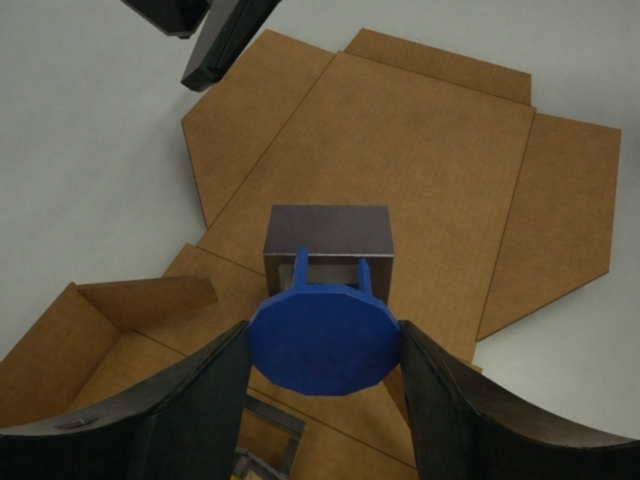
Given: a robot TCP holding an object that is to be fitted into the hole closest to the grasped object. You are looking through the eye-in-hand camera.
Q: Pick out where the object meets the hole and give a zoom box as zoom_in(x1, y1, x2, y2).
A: zoom_in(210, 170, 450, 410)
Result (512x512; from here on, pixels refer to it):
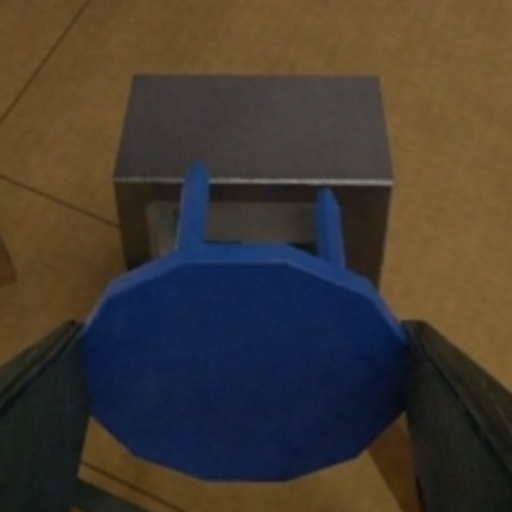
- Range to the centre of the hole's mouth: 18.6 cm
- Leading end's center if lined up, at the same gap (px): (241, 277)
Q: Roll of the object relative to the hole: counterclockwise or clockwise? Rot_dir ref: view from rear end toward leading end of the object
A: Clockwise
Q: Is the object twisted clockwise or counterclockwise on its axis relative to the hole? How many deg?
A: Clockwise, 14°
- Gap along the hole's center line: 2.6 mm
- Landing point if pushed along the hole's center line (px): (247, 217)
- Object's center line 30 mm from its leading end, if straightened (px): (242, 356)
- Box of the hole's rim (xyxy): [155, 208, 327, 320]
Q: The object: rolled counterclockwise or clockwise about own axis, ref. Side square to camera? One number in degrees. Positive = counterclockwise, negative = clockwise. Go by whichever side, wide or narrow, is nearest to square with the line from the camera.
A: -12
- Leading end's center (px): (246, 227)
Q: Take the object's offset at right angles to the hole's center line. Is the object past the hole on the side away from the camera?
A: No
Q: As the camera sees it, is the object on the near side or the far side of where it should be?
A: the near side
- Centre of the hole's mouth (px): (242, 267)
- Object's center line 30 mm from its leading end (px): (243, 345)
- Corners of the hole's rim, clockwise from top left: (155, 208), (327, 210), (320, 320), (166, 317)
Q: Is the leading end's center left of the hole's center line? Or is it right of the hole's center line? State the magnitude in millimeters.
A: Right, 0.6 mm
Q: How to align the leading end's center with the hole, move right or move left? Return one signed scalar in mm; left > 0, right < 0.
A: +0.6
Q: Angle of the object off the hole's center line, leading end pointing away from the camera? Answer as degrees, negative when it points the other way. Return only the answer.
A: +5
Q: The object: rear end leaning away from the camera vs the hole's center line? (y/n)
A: No
